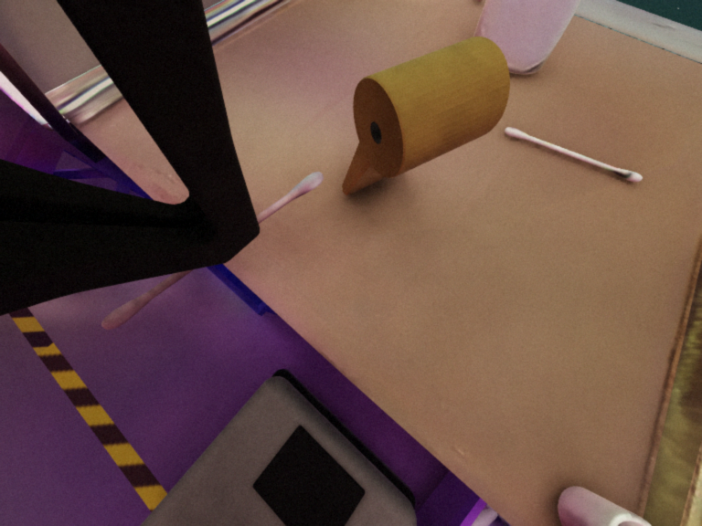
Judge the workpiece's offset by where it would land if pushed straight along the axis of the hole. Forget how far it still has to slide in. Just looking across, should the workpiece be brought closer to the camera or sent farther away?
closer

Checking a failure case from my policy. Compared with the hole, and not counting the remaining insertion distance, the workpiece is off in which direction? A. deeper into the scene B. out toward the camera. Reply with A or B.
A

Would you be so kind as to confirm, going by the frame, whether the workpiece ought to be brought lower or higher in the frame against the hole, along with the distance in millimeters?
Higher, 5 mm

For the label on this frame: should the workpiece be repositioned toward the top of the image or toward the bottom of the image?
Top

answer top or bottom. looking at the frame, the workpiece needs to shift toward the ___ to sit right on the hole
top

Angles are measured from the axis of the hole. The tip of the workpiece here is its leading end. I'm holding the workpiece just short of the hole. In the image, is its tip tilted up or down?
Up

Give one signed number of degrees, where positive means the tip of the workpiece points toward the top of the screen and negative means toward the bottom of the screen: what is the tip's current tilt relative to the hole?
10

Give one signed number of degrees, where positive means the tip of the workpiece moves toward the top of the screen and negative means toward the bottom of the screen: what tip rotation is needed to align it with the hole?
-10
